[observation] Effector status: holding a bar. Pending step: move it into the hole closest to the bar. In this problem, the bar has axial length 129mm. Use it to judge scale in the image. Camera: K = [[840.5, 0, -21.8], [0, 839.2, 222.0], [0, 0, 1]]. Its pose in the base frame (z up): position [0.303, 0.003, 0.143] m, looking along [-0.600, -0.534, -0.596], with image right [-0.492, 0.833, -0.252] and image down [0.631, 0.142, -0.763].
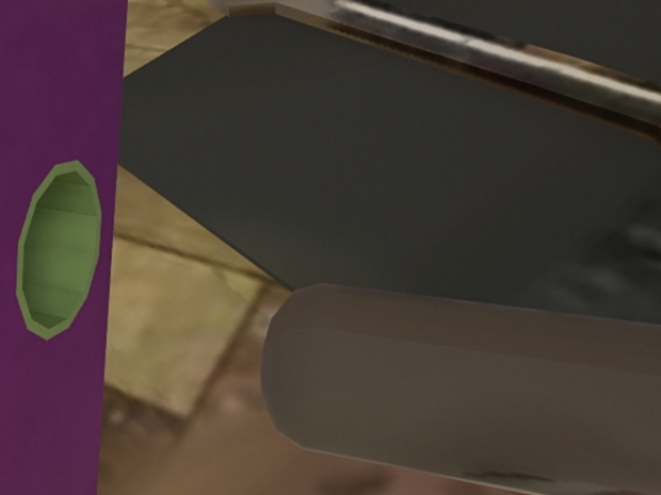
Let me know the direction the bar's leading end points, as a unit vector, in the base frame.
[0.14, -0.99, 0.09]
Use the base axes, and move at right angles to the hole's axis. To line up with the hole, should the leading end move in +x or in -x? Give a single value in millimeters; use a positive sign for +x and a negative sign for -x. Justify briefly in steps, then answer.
Move down in the image ≈ -8.2 mm, along [0.75, 0.00, -0.67]
Move away from the camera ≈ -8.1 mm, along [-0.67, 0.00, -0.75]
x: -8.2 × 0.75 + -8.1 × -0.67 = -0.7 mm
Final answer: -0.7
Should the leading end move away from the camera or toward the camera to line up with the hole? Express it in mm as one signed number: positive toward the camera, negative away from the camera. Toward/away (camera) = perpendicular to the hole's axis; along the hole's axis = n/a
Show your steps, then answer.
Leading end at (260, 356), hole at (62, 250)
Gap along the axis ≈ 25.0 mm
Pushed straight in, it lands at (76, 315)
Its miss has a component of 26.3 px away from the camera
Scale that way ≈ 3.24 px/mm
Offset = 26.3 / 3.24 = 8.1 mm
Final answer: 8.1
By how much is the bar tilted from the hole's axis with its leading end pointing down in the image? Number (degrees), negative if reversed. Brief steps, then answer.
Leading end at (260, 356)
30 mm back along its center line: (550, 406)
If it were straight, that would be at (556, 422)
The difference has a component of 13.7 px up in the image
At about 9.54 px/mm, that's 13.7 / 9.54 = 1.4 mm
Its back end leans asin(1.4 / 30) = 3° that way, so its leading end points down in the image
Final answer: 3
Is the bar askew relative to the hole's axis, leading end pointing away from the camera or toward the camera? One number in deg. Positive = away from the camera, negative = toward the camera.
-9
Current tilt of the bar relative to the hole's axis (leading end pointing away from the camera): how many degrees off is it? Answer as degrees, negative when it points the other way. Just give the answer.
-9
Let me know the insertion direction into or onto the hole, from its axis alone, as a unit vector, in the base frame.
[0.00, -1.00, 0.00]
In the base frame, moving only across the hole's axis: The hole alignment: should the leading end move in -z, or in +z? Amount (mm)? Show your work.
Move down in the image ≈ -8.2 mm, along [0.75, 0.00, -0.67]
Move away from the camera ≈ -8.1 mm, along [-0.67, 0.00, -0.75]
z: -8.2 × -0.67 + -8.1 × -0.75 = 11.6 mm
Final answer: +z, 11.6 mm
